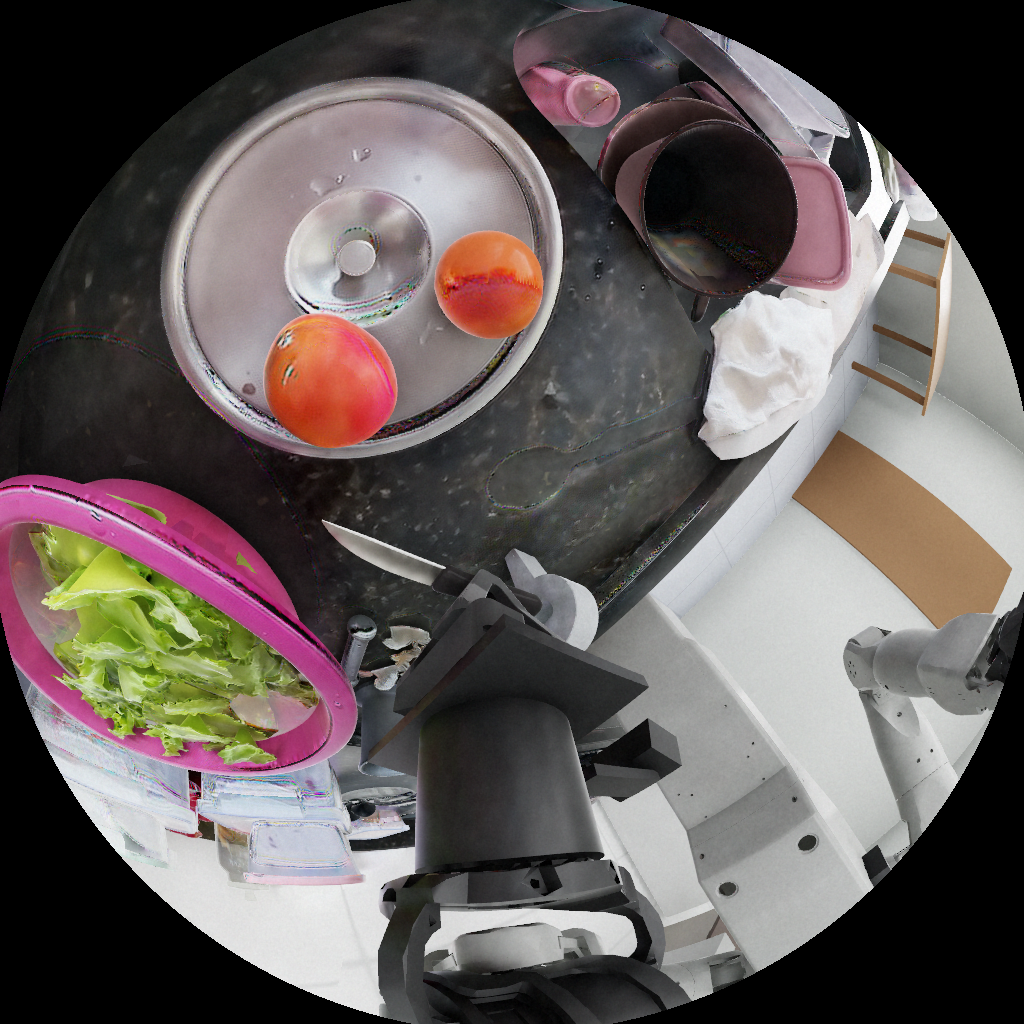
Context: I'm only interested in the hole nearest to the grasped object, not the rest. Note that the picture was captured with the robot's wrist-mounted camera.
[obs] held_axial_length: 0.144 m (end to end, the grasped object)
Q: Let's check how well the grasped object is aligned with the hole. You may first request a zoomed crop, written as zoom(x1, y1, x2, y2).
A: zoom(490, 560, 590, 660)
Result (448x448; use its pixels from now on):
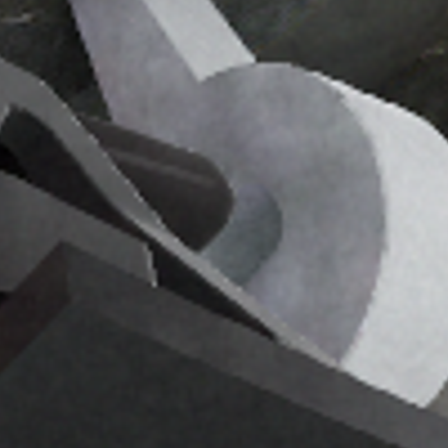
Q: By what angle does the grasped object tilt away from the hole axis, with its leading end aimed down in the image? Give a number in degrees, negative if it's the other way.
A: 1
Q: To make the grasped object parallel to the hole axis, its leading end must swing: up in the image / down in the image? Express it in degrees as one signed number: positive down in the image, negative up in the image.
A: -1
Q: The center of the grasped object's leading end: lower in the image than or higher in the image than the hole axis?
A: Higher
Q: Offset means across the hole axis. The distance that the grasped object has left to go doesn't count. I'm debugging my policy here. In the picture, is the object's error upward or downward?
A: Upward
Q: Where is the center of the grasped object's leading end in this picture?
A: [212, 224]
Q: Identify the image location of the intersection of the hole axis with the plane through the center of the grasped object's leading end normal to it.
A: [204, 241]
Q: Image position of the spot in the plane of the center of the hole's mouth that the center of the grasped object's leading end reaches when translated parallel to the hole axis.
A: [235, 230]
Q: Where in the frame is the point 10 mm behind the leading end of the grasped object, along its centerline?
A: [163, 208]
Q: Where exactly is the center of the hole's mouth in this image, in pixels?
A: [227, 248]
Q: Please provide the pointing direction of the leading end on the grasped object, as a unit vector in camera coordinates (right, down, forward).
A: [0.74, 0.39, 0.54]
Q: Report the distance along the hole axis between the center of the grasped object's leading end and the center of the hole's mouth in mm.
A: 5 mm
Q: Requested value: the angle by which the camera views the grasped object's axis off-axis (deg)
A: 47
